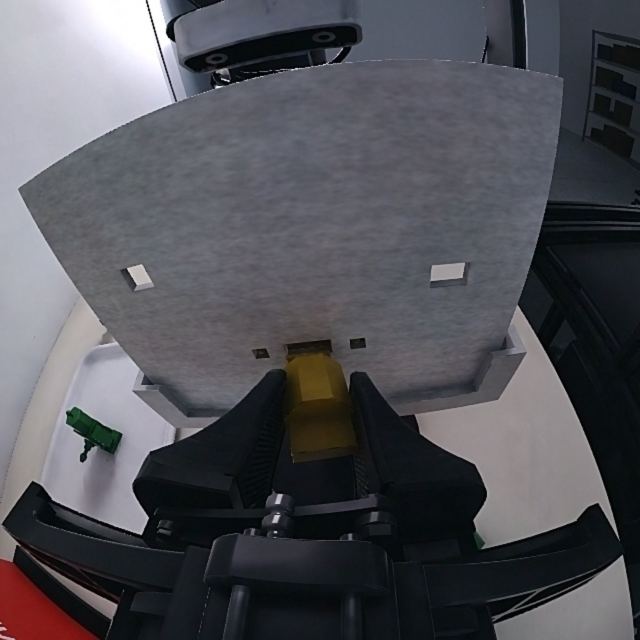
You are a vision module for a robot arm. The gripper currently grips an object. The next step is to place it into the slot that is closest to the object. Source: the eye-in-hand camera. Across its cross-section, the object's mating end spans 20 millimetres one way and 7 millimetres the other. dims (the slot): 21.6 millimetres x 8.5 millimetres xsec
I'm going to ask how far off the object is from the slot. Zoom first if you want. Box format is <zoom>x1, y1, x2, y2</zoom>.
<zoom>250, 300, 450, 500</zoom>
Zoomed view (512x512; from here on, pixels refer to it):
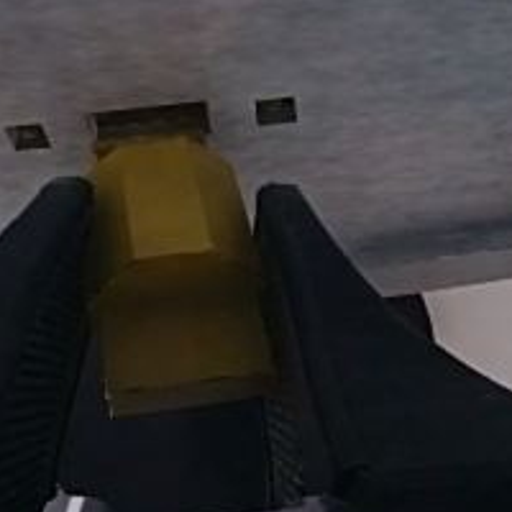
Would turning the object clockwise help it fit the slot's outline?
No.
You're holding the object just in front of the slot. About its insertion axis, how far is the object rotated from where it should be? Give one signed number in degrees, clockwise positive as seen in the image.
+7°
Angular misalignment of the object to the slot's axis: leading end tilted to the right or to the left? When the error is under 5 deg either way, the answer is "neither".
Left
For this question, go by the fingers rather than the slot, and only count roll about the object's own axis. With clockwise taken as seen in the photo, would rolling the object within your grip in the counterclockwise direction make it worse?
Yes
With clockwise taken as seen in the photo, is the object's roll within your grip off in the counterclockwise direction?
Yes
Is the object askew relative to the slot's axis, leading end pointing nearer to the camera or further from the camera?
Further
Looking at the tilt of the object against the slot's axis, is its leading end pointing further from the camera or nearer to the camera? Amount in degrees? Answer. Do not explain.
Further, 14 deg
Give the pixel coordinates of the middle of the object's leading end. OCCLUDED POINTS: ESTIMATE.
(148, 146)
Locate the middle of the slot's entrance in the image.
(148, 125)
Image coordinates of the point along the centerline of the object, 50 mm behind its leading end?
(189, 379)
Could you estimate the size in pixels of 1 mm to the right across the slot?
5.5
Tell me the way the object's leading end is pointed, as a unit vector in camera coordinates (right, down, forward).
[-0.14, -0.53, 0.84]
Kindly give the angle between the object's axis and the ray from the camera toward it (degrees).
39 deg
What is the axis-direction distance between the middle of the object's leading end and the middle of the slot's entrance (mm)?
4.7 mm
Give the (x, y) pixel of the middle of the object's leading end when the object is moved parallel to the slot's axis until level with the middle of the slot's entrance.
(148, 125)
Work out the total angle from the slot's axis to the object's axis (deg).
15 deg
